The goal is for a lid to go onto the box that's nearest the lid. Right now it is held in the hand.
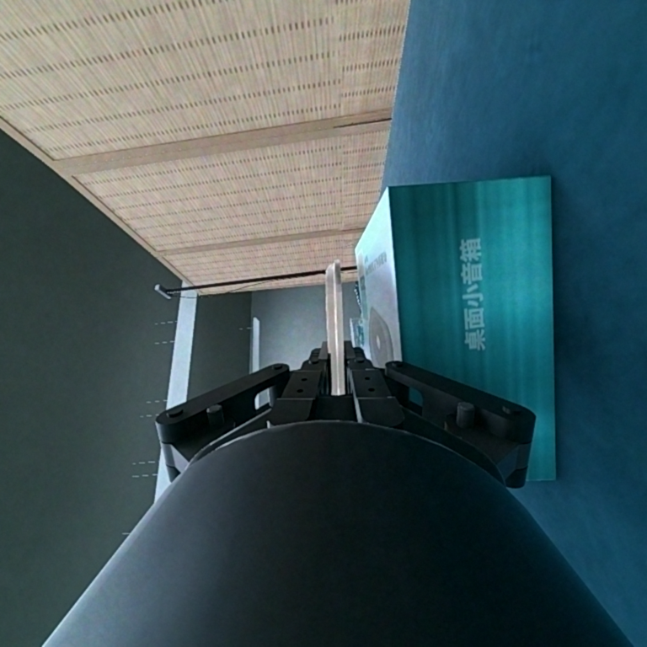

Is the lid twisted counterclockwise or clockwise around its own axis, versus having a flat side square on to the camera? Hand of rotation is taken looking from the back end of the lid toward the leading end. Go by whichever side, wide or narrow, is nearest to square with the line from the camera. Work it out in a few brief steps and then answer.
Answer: Across its leading end, its midline runs from [338, 259] to [342, 390]
Square to the camera, that would run from [338, 262] to [343, 398]
So it's rolled about 17° clockwise
So: clockwise

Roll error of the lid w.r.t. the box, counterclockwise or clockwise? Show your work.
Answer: Across its leading end, its midline runs from [338, 259] to [342, 390]
Matched to the box, that would run from [338, 260] to [343, 395]
So it's rolled about 9° clockwise
So: clockwise

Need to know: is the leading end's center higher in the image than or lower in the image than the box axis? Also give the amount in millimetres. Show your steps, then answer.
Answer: Leading end at [340, 330], box at [373, 326]
Gap along the axis ≈ 29.1 mm
Pushed straight on, it lands at [371, 326]
Its miss has a component of 0.4 px toward the bottom of the picture
Scale that way ≈ 1.09 px/mm
Offset = 0.4 / 1.09 = 0.4 mm
So: lower, 0.4 mm

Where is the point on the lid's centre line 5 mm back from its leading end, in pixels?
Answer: [335, 330]

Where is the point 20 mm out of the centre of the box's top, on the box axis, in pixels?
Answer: [351, 328]

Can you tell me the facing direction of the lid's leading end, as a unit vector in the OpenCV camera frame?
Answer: [1.00, -0.04, -0.06]

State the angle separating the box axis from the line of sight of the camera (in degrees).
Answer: 81°

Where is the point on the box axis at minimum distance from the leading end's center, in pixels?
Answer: [341, 329]
